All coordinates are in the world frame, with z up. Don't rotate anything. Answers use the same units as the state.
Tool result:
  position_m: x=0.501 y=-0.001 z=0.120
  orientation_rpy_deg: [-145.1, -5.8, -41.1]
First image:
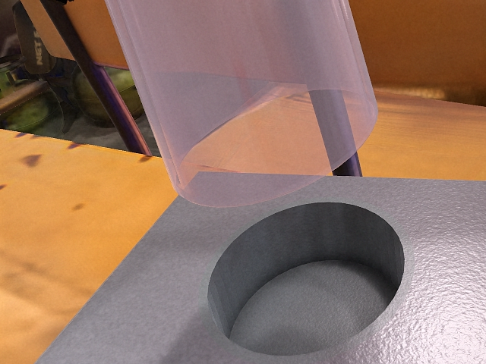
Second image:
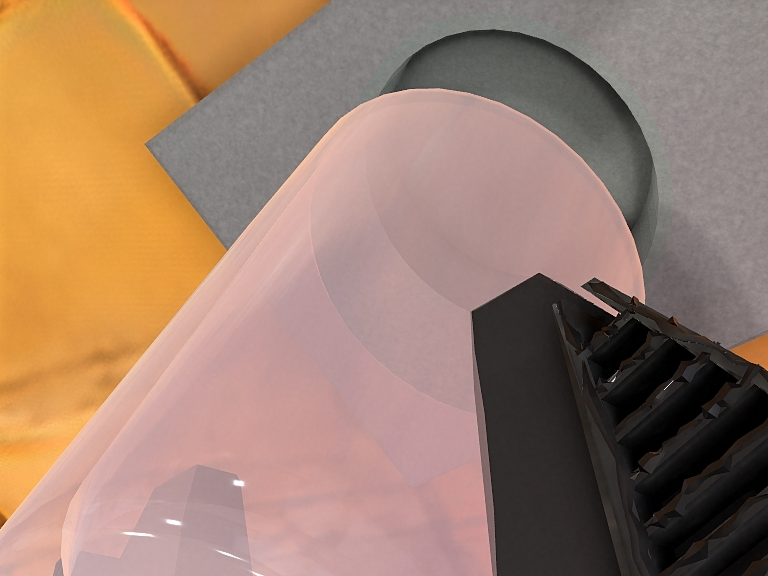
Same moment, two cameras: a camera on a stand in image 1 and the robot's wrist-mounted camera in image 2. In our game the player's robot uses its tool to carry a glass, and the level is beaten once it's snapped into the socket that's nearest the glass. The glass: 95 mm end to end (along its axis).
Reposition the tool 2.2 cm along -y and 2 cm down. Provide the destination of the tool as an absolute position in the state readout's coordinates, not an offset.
x=0.501 y=-0.023 z=0.100
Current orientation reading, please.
[-145.1, -5.8, -41.1]
